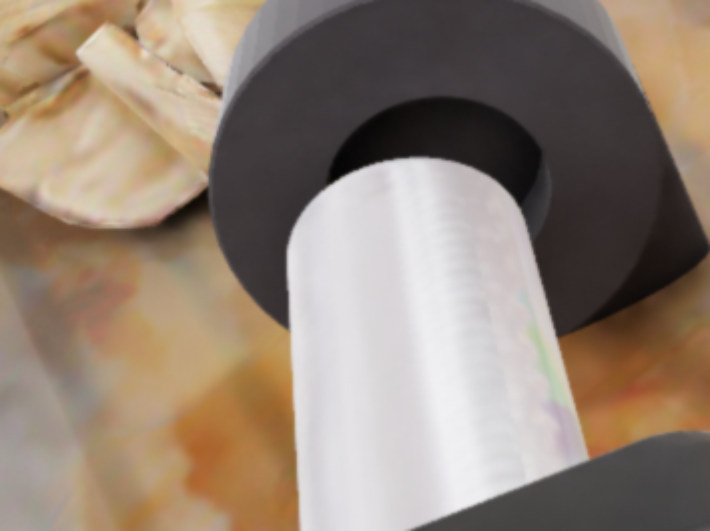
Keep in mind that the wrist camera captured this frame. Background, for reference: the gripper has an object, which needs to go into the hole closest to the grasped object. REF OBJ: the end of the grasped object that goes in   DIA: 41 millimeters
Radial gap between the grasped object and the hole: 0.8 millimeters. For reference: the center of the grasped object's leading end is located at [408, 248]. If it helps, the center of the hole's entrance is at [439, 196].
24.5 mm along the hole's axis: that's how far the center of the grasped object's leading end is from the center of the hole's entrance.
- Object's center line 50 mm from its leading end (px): [445, 483]
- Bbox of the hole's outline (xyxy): [325, 96, 550, 288]
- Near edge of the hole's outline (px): [432, 96]
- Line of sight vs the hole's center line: 32°
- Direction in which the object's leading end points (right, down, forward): [-0.16, -0.59, 0.79]
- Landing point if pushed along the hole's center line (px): [404, 174]

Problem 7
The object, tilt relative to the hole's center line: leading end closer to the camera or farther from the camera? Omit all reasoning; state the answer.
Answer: Closer

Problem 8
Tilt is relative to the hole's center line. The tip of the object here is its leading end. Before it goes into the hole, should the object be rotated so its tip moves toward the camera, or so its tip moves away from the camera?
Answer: It should be rotated so its tip moves away from the camera.

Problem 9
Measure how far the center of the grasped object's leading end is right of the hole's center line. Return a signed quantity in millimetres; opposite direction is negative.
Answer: -6.2

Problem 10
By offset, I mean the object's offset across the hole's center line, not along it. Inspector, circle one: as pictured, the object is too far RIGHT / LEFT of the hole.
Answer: Left

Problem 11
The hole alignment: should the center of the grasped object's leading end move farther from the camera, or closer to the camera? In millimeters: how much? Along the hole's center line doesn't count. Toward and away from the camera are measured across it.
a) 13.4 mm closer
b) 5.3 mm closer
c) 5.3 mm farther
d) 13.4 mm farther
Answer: c

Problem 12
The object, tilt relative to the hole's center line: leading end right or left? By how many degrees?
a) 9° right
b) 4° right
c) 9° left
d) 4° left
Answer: d
